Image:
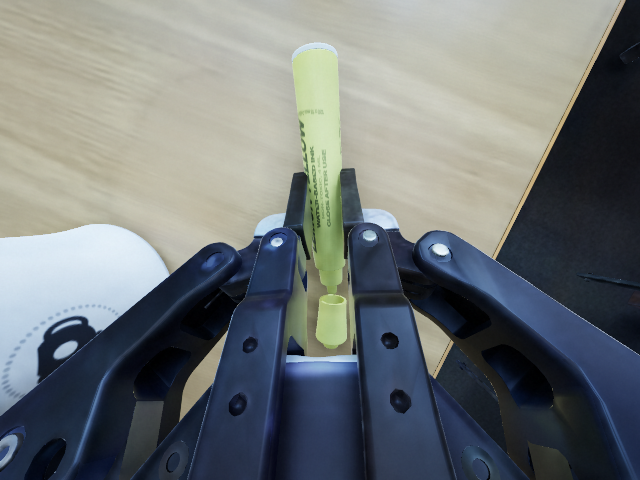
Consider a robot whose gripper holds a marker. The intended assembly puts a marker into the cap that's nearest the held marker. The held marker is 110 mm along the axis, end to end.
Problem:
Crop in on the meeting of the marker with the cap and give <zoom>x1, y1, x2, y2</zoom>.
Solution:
<zoom>290, 220, 390, 320</zoom>
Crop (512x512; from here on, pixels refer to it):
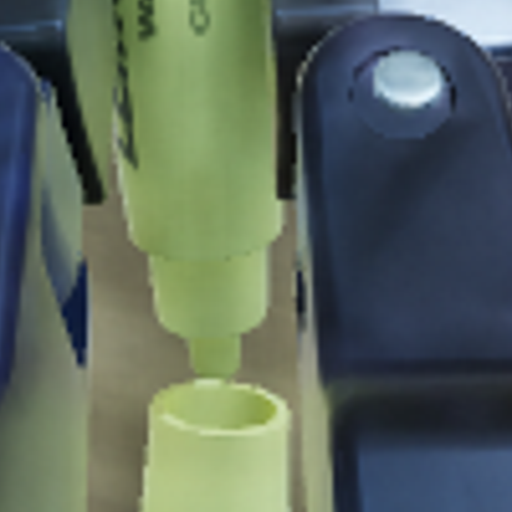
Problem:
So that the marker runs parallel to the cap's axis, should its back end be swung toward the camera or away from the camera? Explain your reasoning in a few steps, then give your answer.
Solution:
If it were straight, the marker would be seen about 69° from end-on
It's seen about 56° from end-on
Its back end leans 69 - 56 = 13° toward the camera, so its leading end points away from the camera
Answer: Away
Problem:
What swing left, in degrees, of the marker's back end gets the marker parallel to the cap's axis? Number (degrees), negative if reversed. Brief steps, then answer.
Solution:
Leading end at (217, 382)
30 mm back along its center line: (198, 131)
If it were straight, that would be at (228, 116)
The difference has a component of 28.7 px left
At about 9.43 px/mm, that's 28.7 / 9.43 = 3.0 mm
Its back end leans asin(3.0 / 30) = 6° that way, so its leading end points right
Answer: -6
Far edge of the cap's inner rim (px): (220, 384)
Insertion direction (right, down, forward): [-0.04, 1.00, 0.09]
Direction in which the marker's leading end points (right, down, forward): [0.08, 0.95, 0.31]
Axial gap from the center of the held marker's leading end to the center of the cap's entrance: 3.9 mm
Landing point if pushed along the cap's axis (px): (215, 415)
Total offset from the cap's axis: 3.0 mm
